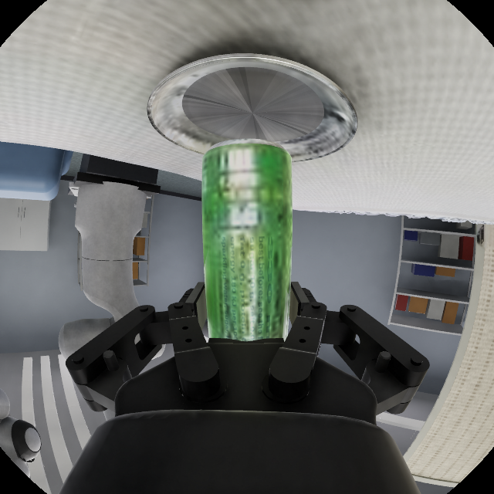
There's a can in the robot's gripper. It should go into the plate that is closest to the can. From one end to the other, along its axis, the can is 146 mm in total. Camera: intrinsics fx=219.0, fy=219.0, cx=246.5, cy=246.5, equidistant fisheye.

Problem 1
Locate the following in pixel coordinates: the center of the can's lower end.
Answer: (246, 150)

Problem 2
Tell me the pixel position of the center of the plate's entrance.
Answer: (250, 129)

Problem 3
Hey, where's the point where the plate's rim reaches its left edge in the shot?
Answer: (157, 128)

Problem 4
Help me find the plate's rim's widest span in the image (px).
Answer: 202 px

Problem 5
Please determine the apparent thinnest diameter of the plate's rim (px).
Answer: 99 px

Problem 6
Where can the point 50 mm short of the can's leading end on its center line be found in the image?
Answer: (247, 227)

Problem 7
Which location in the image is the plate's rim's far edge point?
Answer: (247, 161)

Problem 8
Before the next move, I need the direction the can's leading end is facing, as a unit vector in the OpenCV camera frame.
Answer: [-0.01, -0.99, -0.15]

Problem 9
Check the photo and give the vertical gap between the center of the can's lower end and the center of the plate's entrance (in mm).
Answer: 15 mm

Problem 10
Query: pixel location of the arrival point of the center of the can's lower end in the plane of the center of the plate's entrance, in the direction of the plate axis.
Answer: (248, 130)

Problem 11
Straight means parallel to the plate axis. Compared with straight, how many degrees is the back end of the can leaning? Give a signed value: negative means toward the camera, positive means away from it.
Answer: +6°

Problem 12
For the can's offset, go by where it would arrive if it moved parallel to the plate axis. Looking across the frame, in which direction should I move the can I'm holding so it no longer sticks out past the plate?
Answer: To the right.

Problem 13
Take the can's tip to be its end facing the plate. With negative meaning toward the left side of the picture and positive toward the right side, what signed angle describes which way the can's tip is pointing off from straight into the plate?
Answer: -5°
